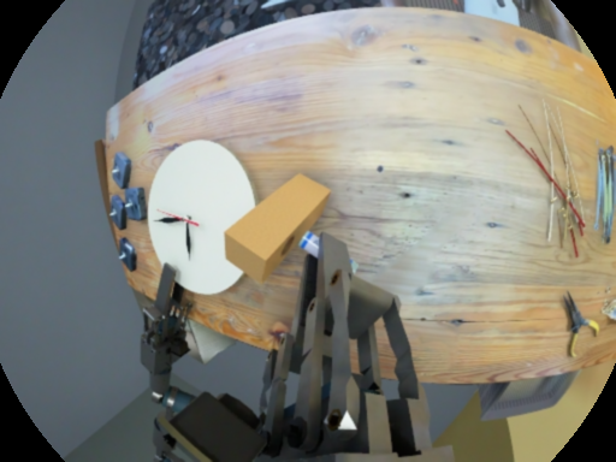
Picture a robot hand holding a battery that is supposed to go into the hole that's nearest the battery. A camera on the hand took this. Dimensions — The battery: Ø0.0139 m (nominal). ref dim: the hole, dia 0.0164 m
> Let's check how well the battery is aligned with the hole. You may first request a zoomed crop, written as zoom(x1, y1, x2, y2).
zoom(240, 180, 370, 310)
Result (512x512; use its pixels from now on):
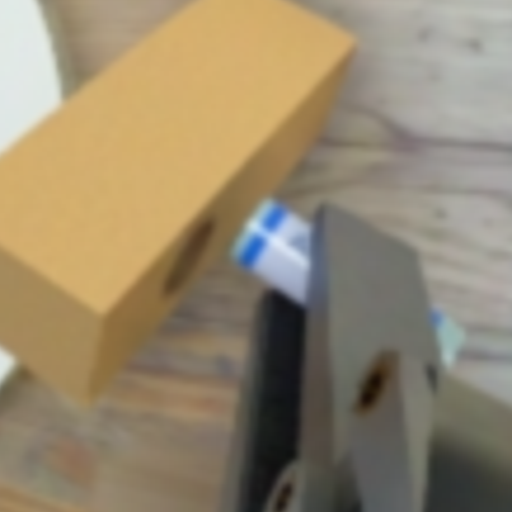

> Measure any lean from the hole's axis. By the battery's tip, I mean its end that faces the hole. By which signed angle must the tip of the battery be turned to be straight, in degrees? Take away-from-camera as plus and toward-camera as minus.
+6°

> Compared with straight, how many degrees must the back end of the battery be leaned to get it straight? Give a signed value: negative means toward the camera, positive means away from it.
-6°

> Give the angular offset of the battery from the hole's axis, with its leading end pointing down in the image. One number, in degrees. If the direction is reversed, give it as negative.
-3

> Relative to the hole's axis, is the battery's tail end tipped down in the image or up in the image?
Down

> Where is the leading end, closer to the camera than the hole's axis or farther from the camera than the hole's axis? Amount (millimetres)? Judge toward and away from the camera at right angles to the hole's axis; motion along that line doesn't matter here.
Unclear from this view: somewhere between 7.0 mm closer and 10.0 mm farther. I'd look again from closer, or from another side.

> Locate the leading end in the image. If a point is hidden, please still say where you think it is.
(247,226)

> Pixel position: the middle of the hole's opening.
(188,258)

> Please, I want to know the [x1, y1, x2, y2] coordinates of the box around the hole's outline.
[165, 221, 212, 294]

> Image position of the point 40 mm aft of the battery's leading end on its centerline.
(413,337)

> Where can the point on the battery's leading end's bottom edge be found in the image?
(228,255)

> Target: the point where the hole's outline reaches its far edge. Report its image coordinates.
(197,261)

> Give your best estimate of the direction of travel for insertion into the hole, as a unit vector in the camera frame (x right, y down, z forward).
[-0.85, -0.50, 0.18]

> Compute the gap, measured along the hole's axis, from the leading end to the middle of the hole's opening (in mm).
5.9 mm

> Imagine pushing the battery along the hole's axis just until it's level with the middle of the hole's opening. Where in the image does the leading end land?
(223,210)

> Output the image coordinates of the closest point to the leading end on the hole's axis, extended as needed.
(214,273)
